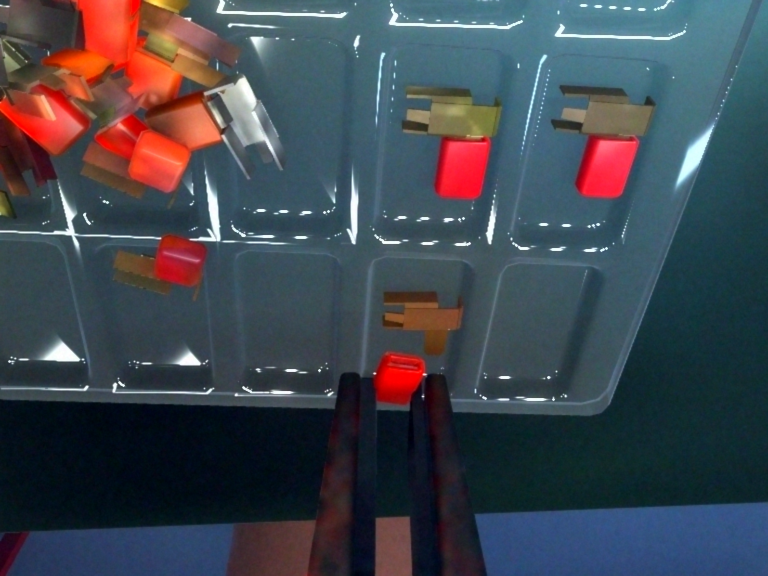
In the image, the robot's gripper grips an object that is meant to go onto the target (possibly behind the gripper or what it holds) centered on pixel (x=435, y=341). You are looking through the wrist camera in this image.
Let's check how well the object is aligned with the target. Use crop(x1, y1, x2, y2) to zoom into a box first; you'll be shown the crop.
crop(310, 280, 490, 460)
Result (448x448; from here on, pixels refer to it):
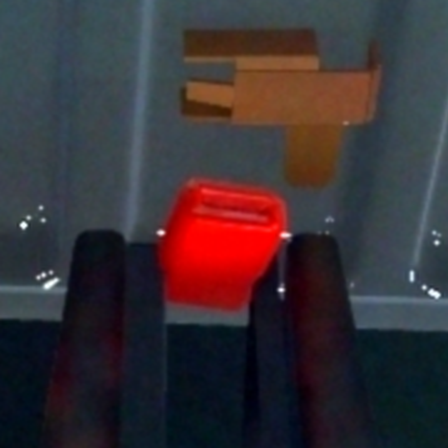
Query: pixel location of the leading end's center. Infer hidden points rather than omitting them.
[215, 224]
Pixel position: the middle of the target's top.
[311, 153]
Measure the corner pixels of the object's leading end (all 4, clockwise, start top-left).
[182, 173], [285, 189], [246, 271], [148, 257]
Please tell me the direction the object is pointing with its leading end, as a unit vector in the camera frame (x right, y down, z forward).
[0.00, -0.74, 0.67]
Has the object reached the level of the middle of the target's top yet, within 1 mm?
No
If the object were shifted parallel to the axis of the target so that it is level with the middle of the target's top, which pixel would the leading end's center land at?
[208, 136]
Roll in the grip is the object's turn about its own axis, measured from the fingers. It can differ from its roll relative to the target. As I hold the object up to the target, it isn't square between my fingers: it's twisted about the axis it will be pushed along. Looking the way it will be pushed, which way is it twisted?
Clockwise
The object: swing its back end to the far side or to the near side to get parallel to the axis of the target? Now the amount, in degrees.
10° to the near side
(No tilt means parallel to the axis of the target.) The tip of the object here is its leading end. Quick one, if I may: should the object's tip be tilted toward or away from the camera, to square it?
Away
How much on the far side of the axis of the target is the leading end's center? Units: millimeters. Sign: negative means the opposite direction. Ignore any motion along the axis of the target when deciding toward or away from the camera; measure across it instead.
-3.0
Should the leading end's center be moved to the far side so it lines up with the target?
Yes
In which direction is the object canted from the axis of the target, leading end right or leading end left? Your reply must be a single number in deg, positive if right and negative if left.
+3
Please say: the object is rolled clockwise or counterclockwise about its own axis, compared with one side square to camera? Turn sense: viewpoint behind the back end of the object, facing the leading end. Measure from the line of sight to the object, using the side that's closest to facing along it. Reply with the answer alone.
Clockwise
